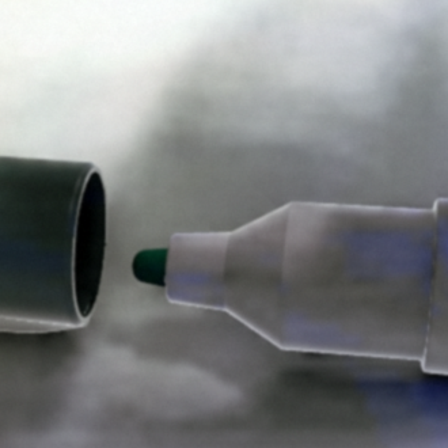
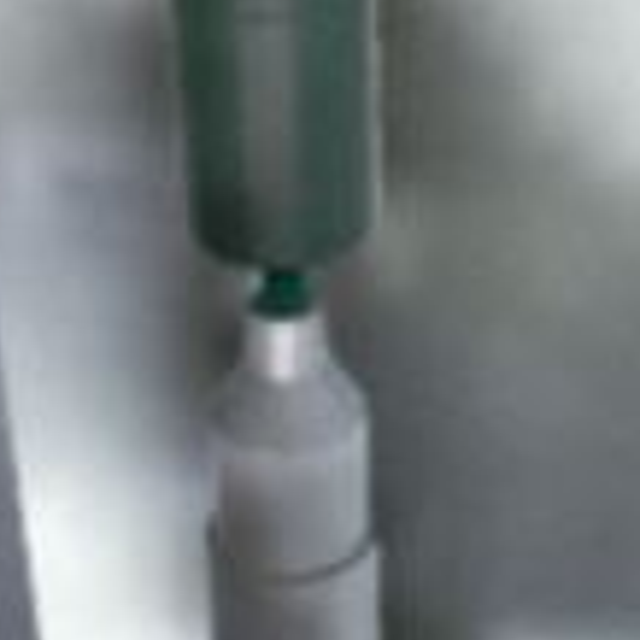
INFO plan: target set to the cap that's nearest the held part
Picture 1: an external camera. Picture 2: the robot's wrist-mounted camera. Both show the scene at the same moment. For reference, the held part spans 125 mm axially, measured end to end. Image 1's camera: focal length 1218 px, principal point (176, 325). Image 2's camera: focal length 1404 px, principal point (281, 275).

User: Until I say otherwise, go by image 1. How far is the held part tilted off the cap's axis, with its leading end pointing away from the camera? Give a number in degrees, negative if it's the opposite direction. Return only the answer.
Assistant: 1
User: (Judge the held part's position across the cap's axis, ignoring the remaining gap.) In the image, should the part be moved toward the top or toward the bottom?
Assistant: Top
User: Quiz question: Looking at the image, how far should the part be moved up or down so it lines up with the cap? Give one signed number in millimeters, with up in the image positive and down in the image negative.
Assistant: +2 mm
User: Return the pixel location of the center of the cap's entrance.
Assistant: (90, 244)
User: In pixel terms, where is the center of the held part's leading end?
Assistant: (132, 265)
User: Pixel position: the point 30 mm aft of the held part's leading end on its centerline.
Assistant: (427, 285)
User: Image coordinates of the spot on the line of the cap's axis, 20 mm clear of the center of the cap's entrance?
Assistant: (283, 260)
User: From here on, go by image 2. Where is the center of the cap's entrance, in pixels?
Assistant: (282, 226)
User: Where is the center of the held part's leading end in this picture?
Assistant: (282, 262)
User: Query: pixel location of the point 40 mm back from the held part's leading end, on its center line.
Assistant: (292, 603)
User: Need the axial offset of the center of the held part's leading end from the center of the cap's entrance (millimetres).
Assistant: 5 mm
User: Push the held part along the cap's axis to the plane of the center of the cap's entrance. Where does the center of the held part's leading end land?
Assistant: (280, 217)
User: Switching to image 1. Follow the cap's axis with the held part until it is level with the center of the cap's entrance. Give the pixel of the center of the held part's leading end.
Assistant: (89, 261)
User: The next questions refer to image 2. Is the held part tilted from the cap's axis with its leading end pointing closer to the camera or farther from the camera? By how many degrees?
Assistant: Farther, 1°
